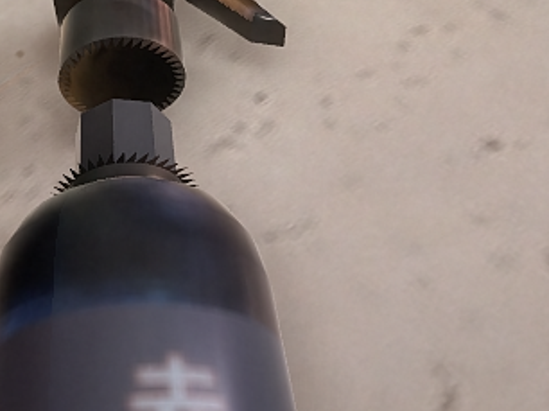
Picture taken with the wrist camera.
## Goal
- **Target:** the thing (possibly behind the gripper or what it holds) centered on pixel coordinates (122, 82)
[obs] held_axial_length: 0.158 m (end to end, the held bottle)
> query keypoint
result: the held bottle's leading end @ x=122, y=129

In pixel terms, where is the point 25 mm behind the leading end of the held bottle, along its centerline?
x=127, y=237
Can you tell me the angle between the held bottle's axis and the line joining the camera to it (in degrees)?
53
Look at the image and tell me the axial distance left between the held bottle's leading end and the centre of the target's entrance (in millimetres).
14.5
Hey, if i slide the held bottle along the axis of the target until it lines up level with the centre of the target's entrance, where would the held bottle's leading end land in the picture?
x=121, y=77
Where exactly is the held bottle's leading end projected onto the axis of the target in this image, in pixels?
x=123, y=133
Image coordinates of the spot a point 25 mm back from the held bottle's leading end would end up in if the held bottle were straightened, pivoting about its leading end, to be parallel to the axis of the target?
x=125, y=238
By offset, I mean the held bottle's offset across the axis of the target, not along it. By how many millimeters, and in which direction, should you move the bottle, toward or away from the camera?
1.6 mm away from the camera
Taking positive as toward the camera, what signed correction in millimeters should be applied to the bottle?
-1.6 mm
